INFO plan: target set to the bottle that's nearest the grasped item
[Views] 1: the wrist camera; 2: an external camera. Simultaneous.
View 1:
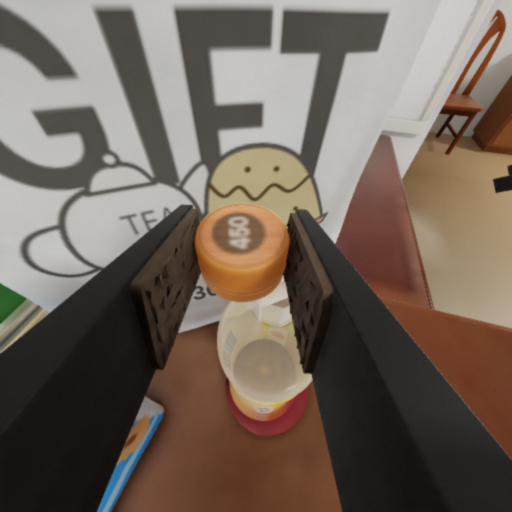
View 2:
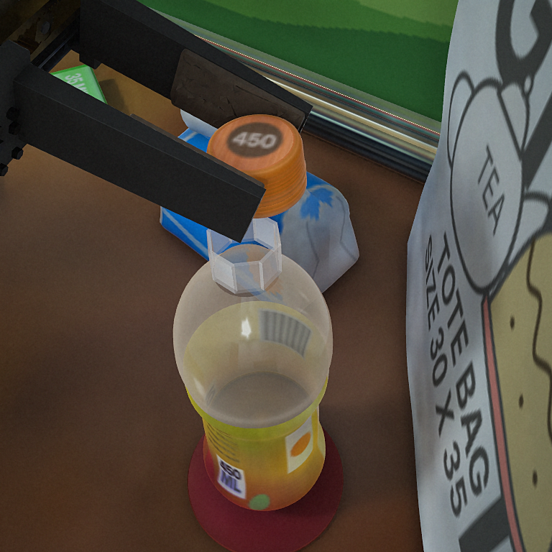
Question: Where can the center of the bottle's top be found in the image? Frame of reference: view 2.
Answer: [243, 237]
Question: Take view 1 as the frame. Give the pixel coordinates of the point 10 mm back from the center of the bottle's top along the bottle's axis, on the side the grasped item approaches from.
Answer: [281, 268]
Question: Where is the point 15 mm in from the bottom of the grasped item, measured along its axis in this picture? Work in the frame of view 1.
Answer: [242, 239]
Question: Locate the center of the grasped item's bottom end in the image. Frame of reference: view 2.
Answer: [260, 185]
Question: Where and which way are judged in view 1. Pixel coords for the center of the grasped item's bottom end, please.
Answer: [243, 264]
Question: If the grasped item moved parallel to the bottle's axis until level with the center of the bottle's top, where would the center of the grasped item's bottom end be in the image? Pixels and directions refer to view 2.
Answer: [261, 208]
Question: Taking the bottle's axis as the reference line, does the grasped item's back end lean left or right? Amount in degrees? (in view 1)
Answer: Right, 2°
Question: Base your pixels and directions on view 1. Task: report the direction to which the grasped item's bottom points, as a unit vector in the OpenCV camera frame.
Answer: [-0.04, 0.59, 0.80]
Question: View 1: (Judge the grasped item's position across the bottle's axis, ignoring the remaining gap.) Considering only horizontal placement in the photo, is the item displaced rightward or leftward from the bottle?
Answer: It's displaced leftward.
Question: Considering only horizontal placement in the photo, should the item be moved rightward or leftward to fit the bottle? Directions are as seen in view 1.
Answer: It should be moved rightward.
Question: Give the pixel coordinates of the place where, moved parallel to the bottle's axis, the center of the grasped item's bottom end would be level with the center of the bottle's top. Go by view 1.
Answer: [243, 281]
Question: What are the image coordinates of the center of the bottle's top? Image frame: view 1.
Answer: [278, 283]
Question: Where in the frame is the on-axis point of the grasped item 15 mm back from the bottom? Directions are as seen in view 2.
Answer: [254, 151]
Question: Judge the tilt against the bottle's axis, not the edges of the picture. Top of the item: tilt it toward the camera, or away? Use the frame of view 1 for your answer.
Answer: Away
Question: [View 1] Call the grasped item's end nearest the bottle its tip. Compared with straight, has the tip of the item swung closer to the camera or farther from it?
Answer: farther
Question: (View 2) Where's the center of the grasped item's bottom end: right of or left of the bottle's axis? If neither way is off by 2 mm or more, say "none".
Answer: Right
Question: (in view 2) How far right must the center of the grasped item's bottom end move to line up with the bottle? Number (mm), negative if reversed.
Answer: -7.2
